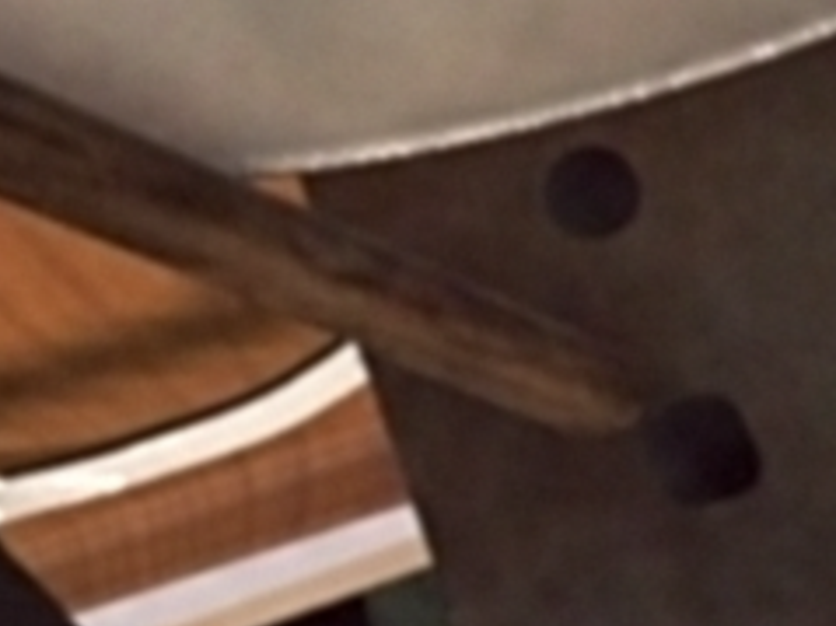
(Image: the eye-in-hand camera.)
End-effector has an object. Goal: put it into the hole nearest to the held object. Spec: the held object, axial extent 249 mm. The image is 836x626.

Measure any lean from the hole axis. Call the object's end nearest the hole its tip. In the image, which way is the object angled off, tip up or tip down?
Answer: Tip up
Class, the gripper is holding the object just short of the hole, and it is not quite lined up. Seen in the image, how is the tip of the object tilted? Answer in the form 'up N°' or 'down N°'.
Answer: up 3°
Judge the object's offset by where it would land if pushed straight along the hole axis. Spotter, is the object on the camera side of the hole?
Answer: No
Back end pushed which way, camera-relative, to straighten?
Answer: Toward the camera.
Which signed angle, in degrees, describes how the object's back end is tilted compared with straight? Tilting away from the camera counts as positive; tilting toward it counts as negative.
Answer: +2°
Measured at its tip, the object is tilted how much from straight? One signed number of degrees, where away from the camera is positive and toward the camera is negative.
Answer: -2°
